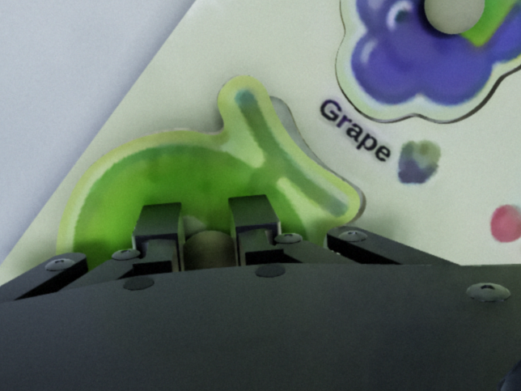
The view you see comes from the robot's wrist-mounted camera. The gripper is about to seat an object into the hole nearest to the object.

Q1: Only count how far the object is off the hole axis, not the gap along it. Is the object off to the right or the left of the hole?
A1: It's off to the left.

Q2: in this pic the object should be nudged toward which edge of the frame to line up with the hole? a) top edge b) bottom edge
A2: b

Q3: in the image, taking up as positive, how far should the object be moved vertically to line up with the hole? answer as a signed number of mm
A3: -6 mm

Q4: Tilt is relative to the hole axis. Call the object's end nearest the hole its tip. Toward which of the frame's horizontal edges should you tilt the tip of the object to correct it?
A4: Toward the bottom edge
